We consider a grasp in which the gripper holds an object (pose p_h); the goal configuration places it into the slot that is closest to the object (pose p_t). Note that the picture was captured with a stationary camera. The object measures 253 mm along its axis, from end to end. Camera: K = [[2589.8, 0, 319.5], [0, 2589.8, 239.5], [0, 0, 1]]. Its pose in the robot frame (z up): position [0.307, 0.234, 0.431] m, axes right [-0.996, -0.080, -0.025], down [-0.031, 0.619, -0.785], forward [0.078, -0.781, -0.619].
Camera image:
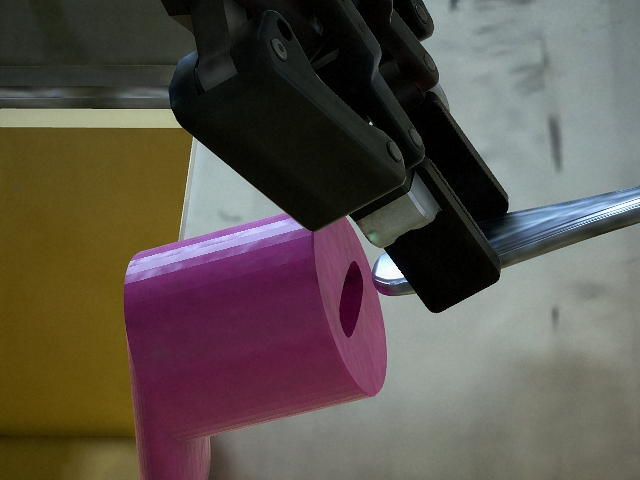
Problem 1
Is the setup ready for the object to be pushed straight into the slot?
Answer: No. Move the object 4.3 mm toward the bottom of the picture and 4.4 mm away from the viewer. Then guide it straight in.
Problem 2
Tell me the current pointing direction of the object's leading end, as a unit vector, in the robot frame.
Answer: [0.94, 0.02, -0.35]
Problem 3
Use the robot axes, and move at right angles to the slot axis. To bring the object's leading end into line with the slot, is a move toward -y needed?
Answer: Yes
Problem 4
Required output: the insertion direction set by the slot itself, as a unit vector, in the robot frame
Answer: [0.94, 0.00, -0.35]
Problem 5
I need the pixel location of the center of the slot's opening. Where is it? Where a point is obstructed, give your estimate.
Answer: (351, 298)
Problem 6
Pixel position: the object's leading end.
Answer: (372, 276)
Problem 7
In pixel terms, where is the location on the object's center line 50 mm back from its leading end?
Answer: (556, 226)
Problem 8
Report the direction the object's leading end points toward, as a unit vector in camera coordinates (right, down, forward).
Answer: [-0.93, 0.26, 0.27]
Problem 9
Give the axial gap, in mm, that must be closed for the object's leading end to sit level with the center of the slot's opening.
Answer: 8.2 mm
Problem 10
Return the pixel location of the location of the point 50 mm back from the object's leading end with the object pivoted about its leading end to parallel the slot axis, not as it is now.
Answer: (556, 228)
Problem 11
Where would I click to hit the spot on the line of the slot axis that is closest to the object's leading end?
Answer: (380, 291)
